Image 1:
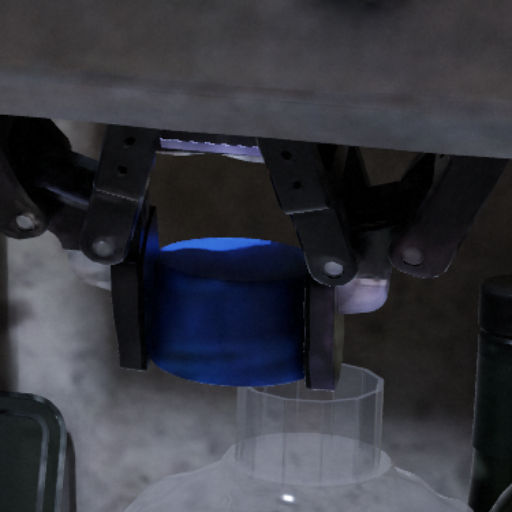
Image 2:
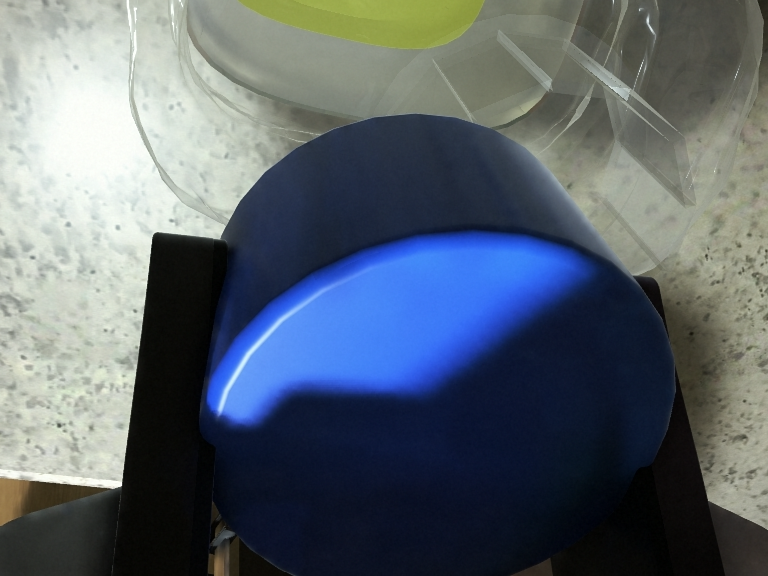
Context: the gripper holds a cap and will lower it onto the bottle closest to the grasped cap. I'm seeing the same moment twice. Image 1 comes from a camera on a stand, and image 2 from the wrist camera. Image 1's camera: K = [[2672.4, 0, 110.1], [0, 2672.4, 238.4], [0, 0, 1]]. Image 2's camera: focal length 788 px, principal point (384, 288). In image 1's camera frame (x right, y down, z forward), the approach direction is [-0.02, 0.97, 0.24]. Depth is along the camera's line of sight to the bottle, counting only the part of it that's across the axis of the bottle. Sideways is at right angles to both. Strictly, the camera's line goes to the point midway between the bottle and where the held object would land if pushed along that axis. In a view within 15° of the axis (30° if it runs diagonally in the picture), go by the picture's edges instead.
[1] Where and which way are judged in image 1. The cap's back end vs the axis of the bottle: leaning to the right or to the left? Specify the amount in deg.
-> 1° right
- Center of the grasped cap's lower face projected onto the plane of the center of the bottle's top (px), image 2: (392, 263)
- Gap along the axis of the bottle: 5.3 mm

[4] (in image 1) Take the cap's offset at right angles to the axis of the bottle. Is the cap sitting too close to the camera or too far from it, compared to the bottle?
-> Too close

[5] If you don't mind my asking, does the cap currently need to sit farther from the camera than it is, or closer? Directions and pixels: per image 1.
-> farther

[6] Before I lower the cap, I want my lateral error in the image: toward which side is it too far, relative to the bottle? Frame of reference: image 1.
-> The left.
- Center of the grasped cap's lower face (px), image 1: (234, 361)
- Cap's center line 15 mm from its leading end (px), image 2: (424, 368)
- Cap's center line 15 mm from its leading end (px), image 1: (237, 303)

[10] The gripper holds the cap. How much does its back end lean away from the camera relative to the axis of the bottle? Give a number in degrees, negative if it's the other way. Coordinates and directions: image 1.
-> -1

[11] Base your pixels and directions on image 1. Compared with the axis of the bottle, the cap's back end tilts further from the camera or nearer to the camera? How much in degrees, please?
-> 1° nearer
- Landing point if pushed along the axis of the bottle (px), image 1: (234, 382)
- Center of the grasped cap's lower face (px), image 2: (399, 286)
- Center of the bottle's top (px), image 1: (311, 380)
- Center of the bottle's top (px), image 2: (550, 229)
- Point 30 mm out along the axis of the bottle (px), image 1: (315, 262)

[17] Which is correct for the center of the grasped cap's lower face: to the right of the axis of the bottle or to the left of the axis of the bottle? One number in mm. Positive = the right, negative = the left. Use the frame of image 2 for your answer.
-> -18.7
